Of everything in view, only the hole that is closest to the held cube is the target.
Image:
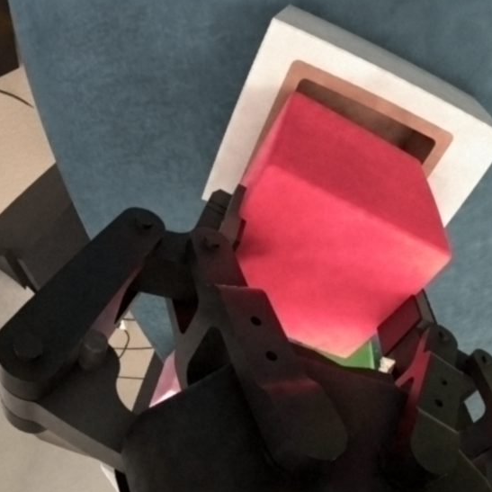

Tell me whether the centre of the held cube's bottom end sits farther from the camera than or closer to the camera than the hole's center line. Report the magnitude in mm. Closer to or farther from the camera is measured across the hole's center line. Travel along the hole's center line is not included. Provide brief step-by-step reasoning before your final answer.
Leading end at (322, 180), hole at (338, 170)
Gap along the axis ≈ 2.3 mm
Pushed straight in, it lands at (323, 178)
Its miss has a component of 8.8 px farther from the camera
Scale that way ≈ 1.74 px/mm
Offset = 8.8 / 1.74 = 5.1 mm
=> 5.1 mm farther

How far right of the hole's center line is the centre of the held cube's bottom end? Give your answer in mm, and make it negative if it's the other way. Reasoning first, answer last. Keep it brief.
Leading end at (322, 180), hole at (338, 170)
Gap along the axis ≈ 2.3 mm
Pushed straight in, it lands at (323, 178)
Its miss has a component of 15.2 px left
Scale that way ≈ 2.02 px/mm
Offset = 15.2 / 2.02 = 7.5 mm
=> -7.5

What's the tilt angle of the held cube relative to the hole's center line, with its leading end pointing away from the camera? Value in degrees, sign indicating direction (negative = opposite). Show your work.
Leading end at (322, 180)
50 mm back along its center line: (317, 247)
If it were straight, that would be at (318, 246)
The difference has a component of 1.0 px farther from the camera
At about 1.93 px/mm, that's 1.0 / 1.93 = 0.5 mm
Its rear end leans asin(0.5 / 50) = 1° that way, so its leading end points closer to the camera
=> -1

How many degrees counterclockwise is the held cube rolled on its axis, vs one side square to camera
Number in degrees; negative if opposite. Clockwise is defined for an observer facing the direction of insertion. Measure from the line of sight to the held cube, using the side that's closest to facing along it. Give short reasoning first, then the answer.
Across its leading end, its midline runs from (260, 148) to (381, 210)
Square to the camera, that would run from (253, 174) to (392, 186)
So it's rolled about 26° clockwise
=> -26

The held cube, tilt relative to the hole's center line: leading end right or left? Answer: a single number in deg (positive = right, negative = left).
0

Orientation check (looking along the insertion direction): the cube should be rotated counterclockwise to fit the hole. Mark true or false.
True

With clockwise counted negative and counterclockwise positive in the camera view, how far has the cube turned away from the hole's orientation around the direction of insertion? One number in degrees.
-5°
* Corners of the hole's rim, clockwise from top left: (302, 75), (438, 140), (367, 245), (246, 197)
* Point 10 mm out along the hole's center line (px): (338, 180)
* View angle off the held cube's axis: 32°
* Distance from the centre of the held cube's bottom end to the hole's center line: 9.0 mm
